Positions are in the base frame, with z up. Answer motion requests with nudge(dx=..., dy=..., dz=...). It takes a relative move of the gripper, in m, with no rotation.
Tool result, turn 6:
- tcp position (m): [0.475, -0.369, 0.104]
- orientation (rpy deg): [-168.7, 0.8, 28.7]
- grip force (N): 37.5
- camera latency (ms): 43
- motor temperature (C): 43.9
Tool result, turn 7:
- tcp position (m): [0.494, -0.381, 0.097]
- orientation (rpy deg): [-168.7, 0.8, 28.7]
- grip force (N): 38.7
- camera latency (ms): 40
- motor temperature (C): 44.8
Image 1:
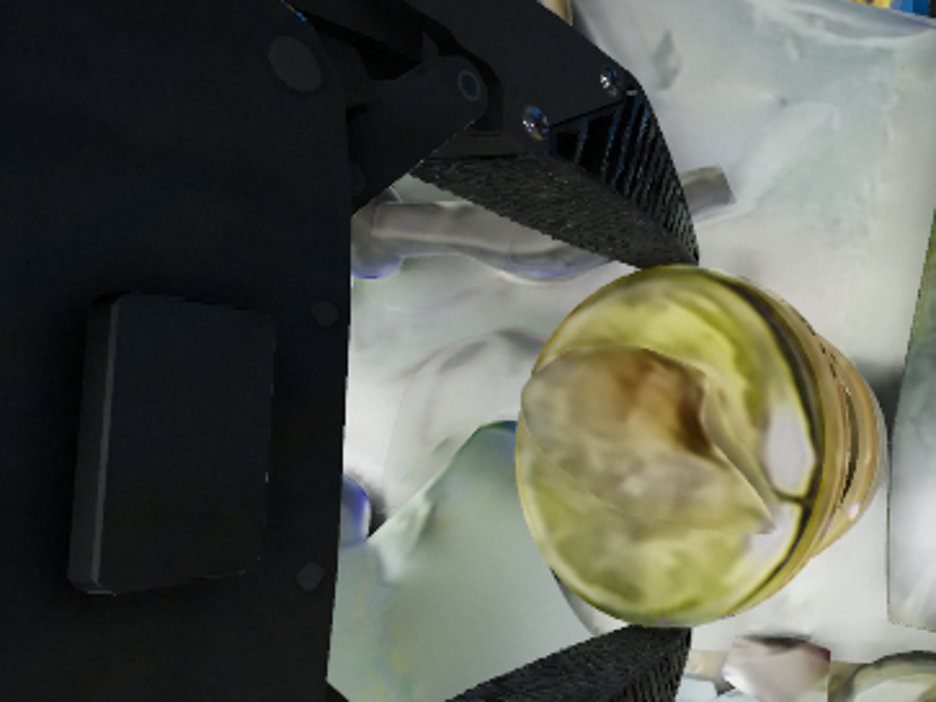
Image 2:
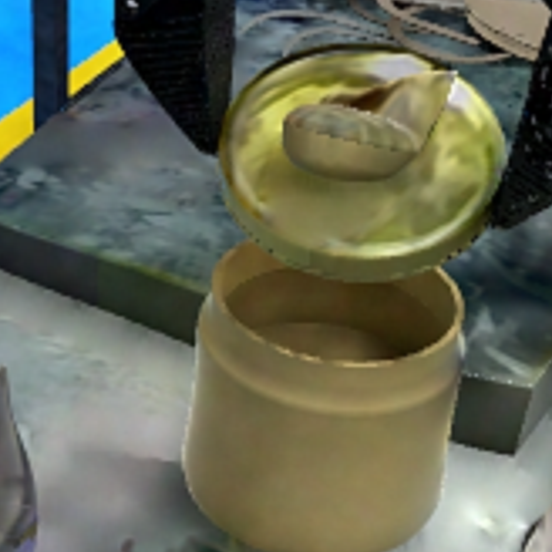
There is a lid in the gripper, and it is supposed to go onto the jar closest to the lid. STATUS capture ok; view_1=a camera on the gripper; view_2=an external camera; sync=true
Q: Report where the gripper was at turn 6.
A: [0.475, -0.369, 0.104]
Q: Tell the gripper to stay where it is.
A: nudge(dx=0.000, dy=0.000, dz=0.000)
